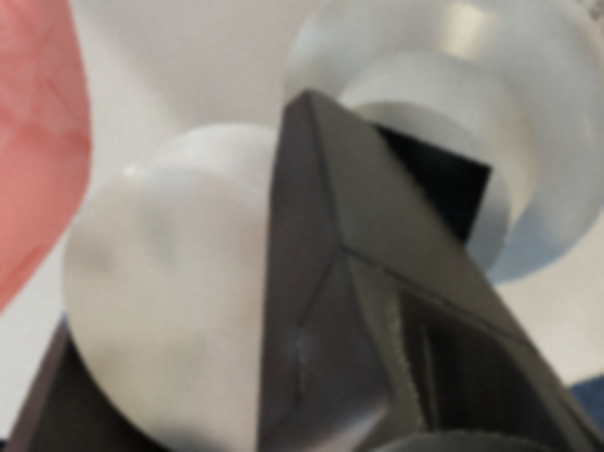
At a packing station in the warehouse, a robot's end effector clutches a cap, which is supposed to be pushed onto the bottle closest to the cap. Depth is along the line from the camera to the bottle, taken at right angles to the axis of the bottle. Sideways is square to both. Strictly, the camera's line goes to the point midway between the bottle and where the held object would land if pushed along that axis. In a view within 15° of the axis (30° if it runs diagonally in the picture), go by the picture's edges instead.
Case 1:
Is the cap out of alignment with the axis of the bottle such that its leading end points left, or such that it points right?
right
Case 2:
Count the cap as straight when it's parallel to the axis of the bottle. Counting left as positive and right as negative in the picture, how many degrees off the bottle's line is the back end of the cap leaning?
6.5°
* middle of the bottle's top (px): (401, 204)
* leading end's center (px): (257, 276)
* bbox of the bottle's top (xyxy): [298, 101, 509, 300]
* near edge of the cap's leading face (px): (333, 159)
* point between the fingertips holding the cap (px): (210, 217)
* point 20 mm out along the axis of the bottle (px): (359, 273)
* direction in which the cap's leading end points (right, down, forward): [0.45, -0.42, 0.78]
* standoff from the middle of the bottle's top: 27.4 mm
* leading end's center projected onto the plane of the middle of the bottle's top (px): (328, 182)
